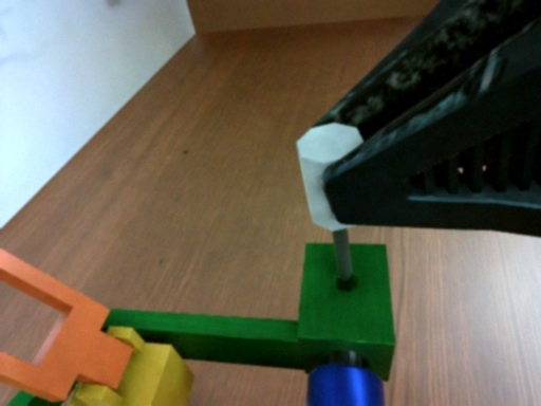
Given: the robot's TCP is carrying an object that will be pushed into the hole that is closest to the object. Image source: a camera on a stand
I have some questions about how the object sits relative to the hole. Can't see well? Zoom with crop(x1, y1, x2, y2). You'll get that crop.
crop(290, 210, 400, 320)
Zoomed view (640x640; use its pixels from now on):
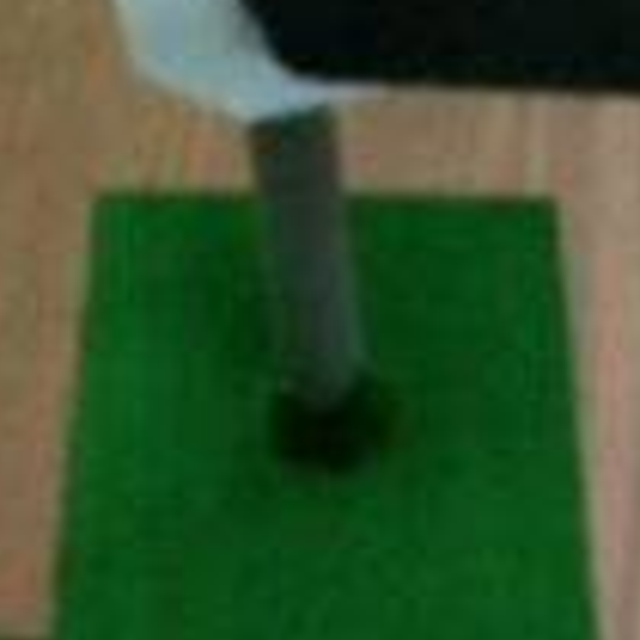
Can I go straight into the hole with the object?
No. Tilt the object's rear end 3° to the right, pivoting on its lower end. Then slide it straight in.
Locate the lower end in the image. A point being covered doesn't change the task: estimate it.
(323, 397)
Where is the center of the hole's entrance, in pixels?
(319, 411)
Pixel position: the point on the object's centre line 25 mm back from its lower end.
(288, 100)
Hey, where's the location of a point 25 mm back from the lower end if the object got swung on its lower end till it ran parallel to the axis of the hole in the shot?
(316, 96)
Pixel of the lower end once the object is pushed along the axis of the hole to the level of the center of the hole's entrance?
(323, 410)
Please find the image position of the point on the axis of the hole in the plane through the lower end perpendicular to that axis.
(318, 399)
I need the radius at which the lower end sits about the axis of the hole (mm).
0.3 mm
